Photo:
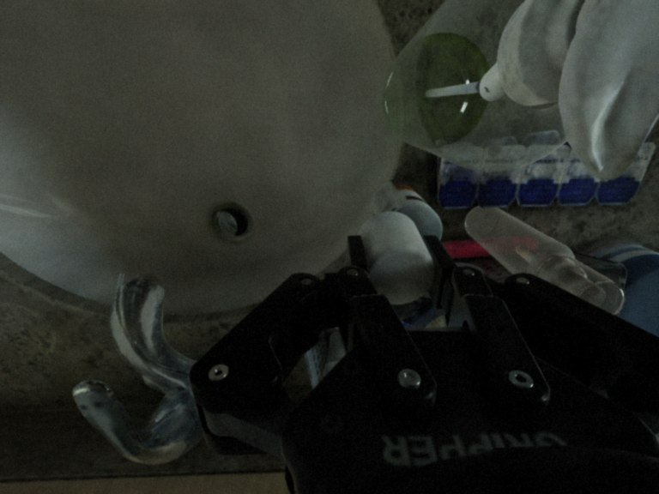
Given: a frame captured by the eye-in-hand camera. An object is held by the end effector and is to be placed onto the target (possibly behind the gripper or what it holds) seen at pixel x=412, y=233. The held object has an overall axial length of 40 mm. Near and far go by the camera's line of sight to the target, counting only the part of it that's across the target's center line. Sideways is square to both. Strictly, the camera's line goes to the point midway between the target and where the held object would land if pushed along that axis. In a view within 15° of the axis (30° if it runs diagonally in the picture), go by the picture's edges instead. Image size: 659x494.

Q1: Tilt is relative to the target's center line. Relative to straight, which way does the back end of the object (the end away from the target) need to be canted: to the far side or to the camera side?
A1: Camera side
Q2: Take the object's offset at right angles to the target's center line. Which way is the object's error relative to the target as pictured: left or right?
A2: Left
